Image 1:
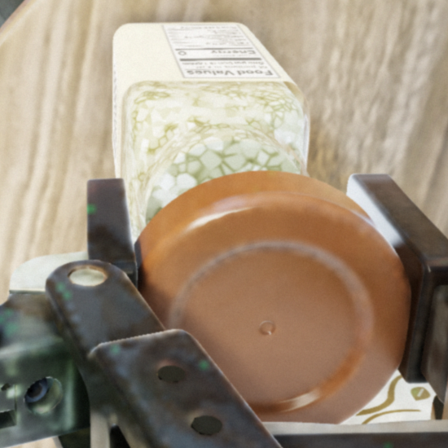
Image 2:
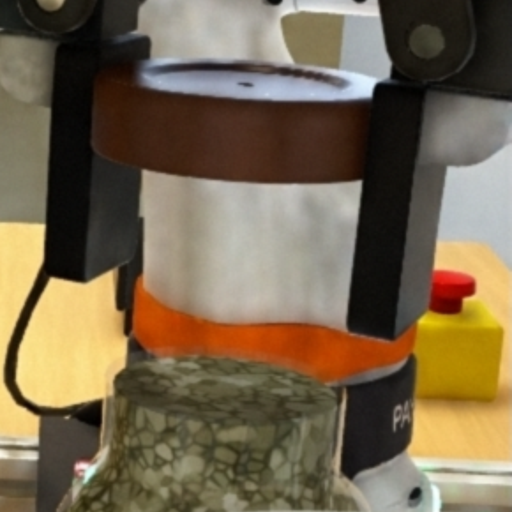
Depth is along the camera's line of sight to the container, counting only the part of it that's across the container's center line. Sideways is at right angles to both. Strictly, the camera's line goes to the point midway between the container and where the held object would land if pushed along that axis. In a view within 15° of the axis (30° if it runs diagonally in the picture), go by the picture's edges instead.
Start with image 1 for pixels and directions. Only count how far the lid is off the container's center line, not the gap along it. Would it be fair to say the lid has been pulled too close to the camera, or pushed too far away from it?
pulled
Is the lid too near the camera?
Yes
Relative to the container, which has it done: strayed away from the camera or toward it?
toward
